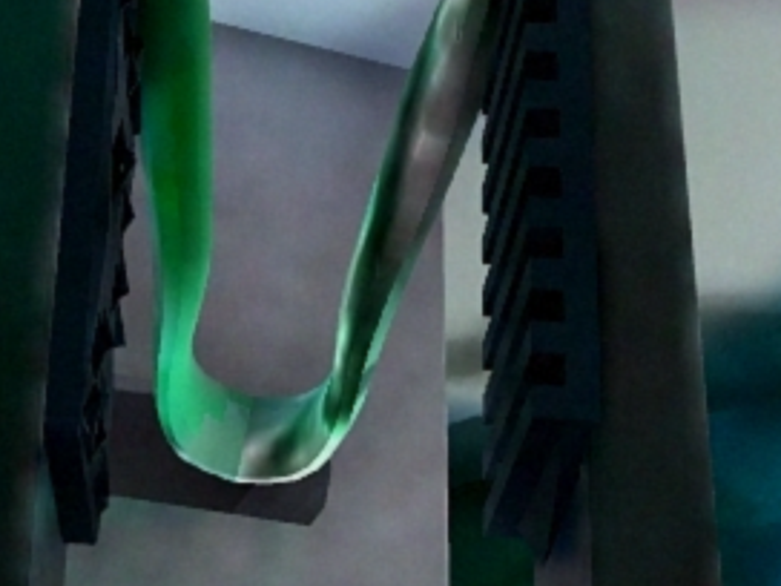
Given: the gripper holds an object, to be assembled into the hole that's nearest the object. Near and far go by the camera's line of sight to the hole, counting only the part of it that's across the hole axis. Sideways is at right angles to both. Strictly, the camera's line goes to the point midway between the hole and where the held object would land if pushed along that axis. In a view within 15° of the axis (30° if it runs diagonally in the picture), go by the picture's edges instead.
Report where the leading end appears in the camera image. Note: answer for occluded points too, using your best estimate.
(247, 445)

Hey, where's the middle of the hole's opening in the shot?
(204, 448)

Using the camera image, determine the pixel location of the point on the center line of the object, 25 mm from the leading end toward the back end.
(268, 309)

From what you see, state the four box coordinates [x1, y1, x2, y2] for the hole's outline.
[70, 374, 331, 523]

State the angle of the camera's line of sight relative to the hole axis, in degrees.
31

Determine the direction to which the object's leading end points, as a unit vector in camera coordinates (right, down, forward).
[-0.18, 0.56, 0.81]

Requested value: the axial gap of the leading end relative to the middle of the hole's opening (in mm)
2.3

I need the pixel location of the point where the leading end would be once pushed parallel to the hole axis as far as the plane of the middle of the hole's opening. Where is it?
(239, 455)

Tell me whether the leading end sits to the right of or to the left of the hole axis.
right

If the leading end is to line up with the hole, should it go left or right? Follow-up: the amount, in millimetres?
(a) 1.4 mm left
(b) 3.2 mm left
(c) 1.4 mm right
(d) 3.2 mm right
b

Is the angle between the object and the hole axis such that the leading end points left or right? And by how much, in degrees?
13° right

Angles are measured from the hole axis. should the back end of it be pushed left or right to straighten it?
right

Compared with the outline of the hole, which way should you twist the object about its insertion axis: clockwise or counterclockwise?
Twist it counterclockwise.

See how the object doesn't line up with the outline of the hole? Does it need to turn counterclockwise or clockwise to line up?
counterclockwise
